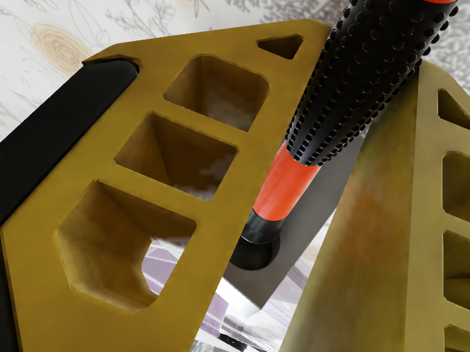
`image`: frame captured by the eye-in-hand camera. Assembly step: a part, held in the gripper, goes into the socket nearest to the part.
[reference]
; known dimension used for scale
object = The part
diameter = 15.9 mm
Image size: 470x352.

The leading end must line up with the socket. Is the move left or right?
Left
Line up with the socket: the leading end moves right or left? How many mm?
Left, 2.3 mm
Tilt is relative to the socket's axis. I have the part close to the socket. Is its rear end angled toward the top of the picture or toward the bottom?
Top
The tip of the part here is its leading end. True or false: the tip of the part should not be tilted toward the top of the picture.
False
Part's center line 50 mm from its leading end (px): (311, 141)
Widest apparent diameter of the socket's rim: 62 px
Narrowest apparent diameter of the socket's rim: 58 px
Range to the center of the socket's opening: 13.2 cm
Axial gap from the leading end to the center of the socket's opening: 1.4 mm
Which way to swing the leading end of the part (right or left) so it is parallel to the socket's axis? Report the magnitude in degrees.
Right, 2 degrees
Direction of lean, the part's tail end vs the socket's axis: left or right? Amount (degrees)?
Right, 2 degrees
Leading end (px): (257, 221)
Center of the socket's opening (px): (250, 239)
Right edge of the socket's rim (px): (280, 240)
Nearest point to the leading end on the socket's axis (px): (250, 238)
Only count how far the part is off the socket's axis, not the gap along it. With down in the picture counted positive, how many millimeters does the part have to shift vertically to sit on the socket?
5.6 mm
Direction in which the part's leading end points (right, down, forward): [-0.18, 0.44, 0.88]
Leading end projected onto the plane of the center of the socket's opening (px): (256, 222)
